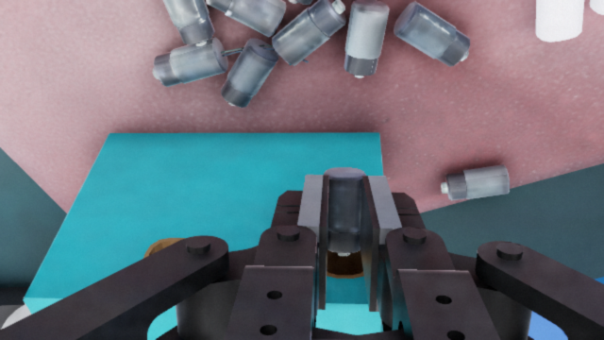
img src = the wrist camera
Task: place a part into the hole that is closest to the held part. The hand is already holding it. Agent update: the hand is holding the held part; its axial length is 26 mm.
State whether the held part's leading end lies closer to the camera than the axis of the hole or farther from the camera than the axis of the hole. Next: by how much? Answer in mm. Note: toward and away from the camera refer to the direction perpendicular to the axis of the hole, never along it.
0 mm
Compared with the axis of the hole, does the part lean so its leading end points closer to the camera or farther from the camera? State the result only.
closer
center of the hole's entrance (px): (344, 258)
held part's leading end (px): (343, 253)
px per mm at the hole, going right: 3.2
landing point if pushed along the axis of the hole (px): (343, 259)
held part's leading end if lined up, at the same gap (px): (344, 253)
